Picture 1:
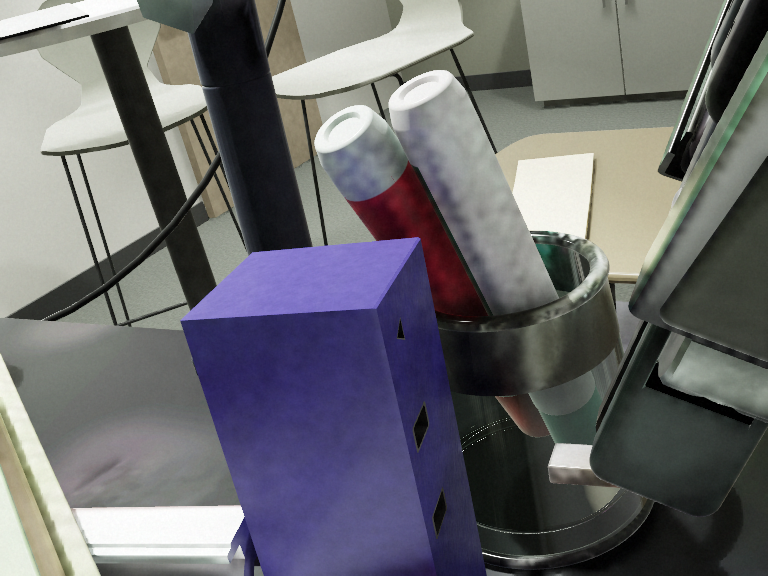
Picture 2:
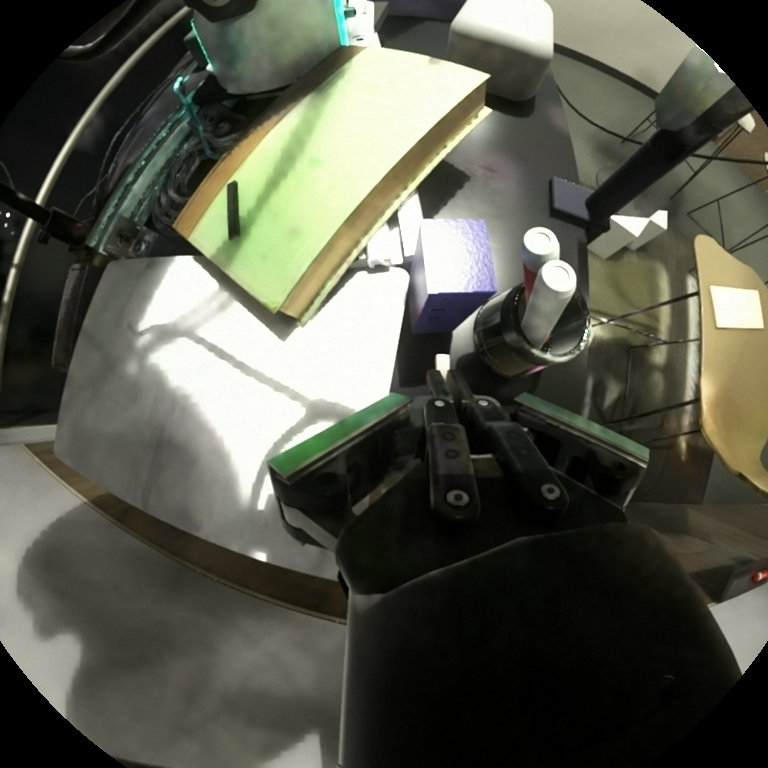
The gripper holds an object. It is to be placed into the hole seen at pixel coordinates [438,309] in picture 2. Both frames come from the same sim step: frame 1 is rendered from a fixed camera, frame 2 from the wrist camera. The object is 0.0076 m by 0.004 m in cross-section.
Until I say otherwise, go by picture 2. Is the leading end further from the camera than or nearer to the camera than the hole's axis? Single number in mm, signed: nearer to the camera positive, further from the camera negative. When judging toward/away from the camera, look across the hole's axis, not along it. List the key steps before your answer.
Picture 2: leading end at [442, 354], hole at [438, 309]
Picture 1: leading end at [552, 462], hole at [421, 426]
Let g be the gap along the axis, d the offset away from picture 2's camera, and s the offset to the right in picture 2
s ≈ -0.2 mm
In picture 2 it looks 24.7 mm out along the axis: 0.97 g + 0.23 d = 24.7
In picture 1 it looks 6.9 mm across the axis (down is positive): 0.72 d - 0.7 s = 6.9
Solving: g = 23.2 mm, d = 9.4 mm
Answer: -9.4

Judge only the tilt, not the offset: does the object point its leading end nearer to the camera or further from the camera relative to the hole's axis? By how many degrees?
0°

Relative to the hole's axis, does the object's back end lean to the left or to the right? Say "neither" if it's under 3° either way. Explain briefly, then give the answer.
Leading end at [442, 354]
10 mm back along its center line: [442, 373]
If it were straight, that would be at [444, 373]
The difference has a component of 1.6 px to the left
At about 1.82 px/mm, that's 1.6 / 1.82 = 0.9 mm
Its back end leans asin(0.9 / 10) = 5° that way, so its leading end points to the right
Answer: left

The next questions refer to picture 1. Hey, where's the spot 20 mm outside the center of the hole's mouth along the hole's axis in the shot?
[527, 425]

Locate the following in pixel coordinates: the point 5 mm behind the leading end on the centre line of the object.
[579, 464]

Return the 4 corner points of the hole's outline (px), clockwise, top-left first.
[424, 403], [428, 424], [418, 449], [413, 428]

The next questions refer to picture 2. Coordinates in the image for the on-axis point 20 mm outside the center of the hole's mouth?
[442, 347]

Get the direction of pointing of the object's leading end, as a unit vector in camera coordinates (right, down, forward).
[0.02, -1.00, 0.00]

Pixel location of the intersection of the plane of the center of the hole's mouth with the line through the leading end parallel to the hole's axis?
[438, 313]

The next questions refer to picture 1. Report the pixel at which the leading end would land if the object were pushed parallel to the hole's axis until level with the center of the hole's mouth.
[431, 462]
